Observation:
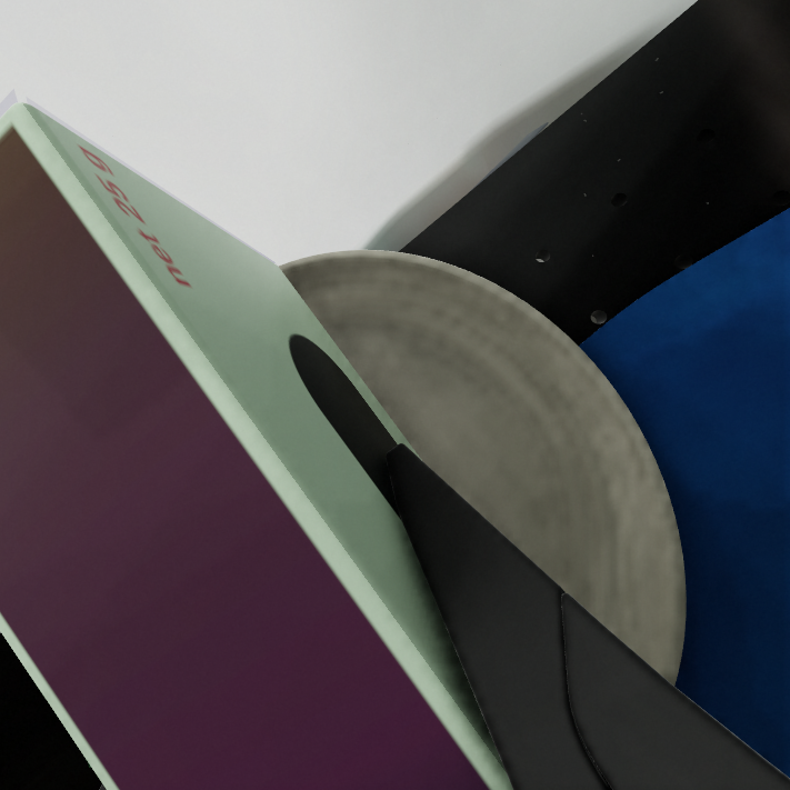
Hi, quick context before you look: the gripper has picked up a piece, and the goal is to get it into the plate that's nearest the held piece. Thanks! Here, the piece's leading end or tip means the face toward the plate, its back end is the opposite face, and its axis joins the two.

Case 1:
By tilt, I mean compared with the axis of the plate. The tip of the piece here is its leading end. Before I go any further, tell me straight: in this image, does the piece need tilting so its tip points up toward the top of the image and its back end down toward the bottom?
No
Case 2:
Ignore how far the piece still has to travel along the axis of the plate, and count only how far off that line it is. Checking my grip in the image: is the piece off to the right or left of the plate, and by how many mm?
Right, 13.7 mm
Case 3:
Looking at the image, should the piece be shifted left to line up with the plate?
Yes
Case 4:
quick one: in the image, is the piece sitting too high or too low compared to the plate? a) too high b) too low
a
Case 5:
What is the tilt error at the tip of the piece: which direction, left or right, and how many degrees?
Left, 12°
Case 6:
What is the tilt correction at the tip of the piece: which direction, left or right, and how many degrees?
Right, 12°
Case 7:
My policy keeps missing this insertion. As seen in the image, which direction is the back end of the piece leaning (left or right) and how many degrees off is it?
Right, 12 degrees
